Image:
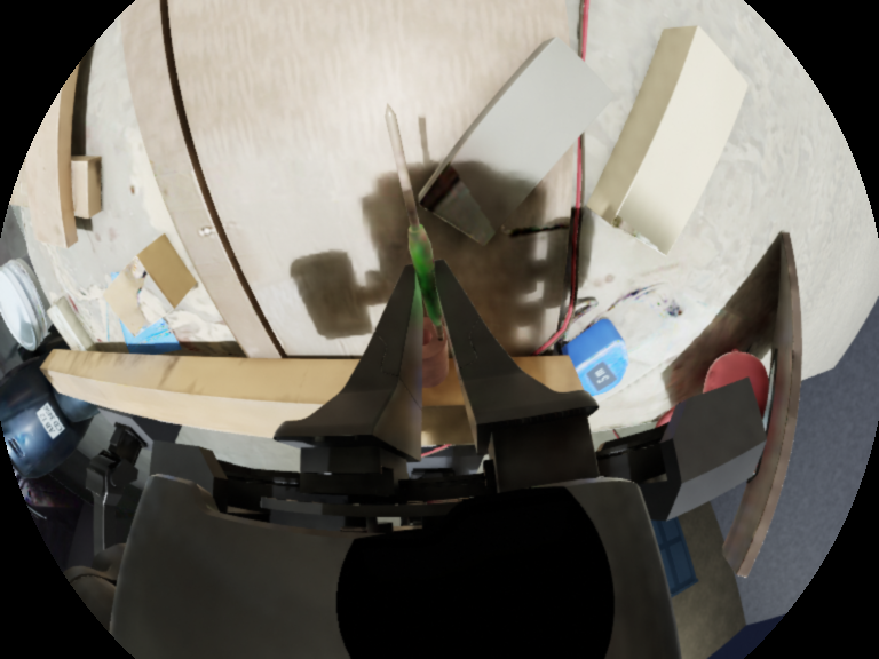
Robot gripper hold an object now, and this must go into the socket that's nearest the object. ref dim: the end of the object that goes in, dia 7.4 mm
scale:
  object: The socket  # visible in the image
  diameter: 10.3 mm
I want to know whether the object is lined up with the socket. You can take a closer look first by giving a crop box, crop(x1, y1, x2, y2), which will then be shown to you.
crop(390, 270, 510, 390)
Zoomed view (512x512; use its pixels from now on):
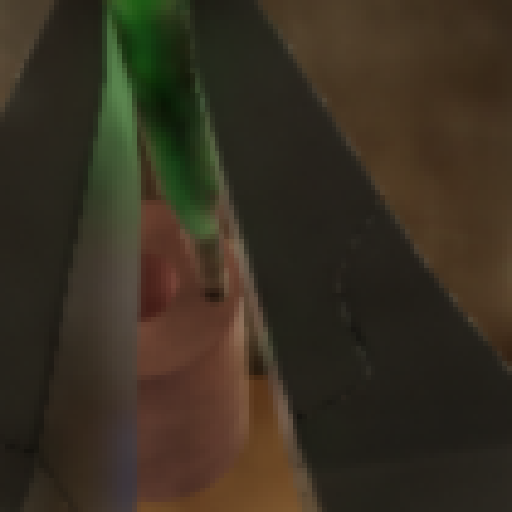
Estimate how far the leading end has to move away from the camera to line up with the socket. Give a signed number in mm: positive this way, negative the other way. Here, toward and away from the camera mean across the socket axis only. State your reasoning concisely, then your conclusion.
Leading end at (215,292), socket at (135,286)
Gap along the axis ≈ 2.8 mm
Pushed straight in, it lands at (216,304)
Its miss has a component of 29.0 px towards the camera
Scale that way ≈ 6.98 px/mm
Offset = 29.0 / 6.98 = 4.2 mm
Final answer: +4.2
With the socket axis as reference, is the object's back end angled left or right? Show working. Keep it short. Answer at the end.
Leading end at (215,292)
30 mm back along its center line: (180,137)
If it were straight, that would be at (203,138)
The difference has a component of 22.7 px left
At about 9.9 px/mm, that's 22.7 / 9.9 = 2.3 mm
Its back end leans asin(2.3 / 30) = 4° that way, so its leading end points right
Final answer: Left
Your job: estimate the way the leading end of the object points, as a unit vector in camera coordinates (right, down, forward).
[0.12, 0.55, 0.83]
